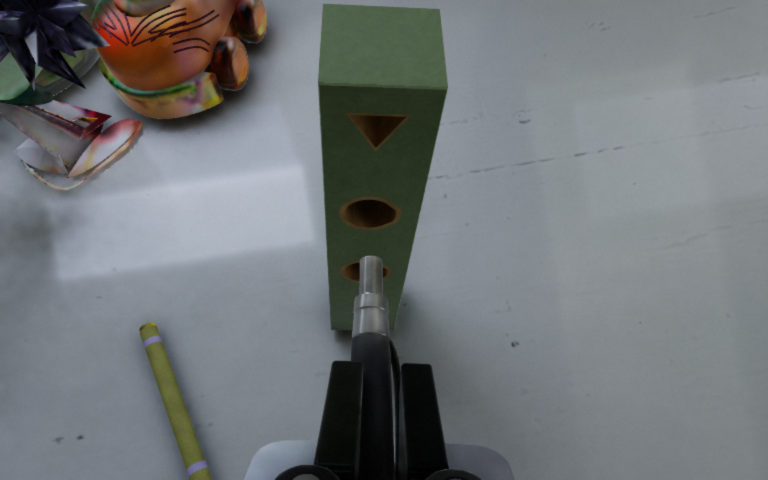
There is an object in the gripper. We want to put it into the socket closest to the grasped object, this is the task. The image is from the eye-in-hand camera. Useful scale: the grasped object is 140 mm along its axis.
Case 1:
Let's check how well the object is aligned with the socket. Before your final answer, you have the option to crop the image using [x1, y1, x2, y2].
[210, 80, 520, 390]
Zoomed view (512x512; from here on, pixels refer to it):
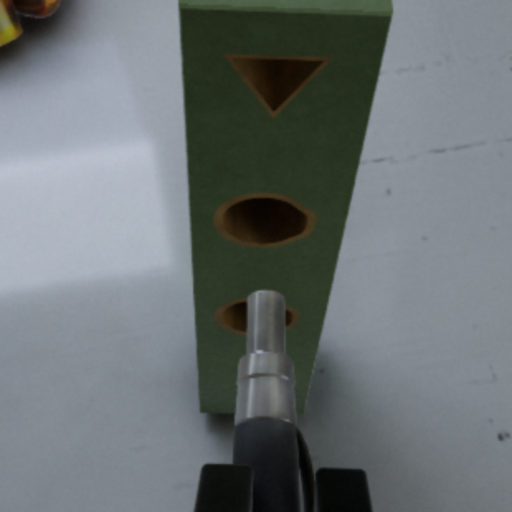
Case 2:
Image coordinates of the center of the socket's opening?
(265, 221)
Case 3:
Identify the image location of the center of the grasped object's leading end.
(266, 297)
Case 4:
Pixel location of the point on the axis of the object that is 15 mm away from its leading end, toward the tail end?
(265, 383)
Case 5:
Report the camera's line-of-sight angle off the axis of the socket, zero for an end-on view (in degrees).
57
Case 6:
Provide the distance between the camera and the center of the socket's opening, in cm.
16.7 cm
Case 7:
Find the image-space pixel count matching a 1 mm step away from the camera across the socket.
2.9
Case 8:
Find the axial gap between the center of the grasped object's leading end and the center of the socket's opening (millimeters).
21.9
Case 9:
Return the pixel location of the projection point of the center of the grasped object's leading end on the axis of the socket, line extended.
(265, 326)
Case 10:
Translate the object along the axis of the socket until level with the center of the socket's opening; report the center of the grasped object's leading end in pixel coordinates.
(265, 188)
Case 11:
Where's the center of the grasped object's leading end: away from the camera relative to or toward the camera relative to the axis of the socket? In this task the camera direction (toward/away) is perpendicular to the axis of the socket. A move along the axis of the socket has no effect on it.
Toward
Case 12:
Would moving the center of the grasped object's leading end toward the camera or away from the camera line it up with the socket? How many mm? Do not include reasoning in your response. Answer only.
10.8 mm away
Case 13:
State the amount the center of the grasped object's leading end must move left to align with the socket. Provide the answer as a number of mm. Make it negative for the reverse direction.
+0.1
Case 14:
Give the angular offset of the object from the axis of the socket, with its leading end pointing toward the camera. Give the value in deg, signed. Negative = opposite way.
+3
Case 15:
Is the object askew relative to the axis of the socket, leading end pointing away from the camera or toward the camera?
Toward
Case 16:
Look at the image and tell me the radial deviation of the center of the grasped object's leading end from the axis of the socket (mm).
10.8
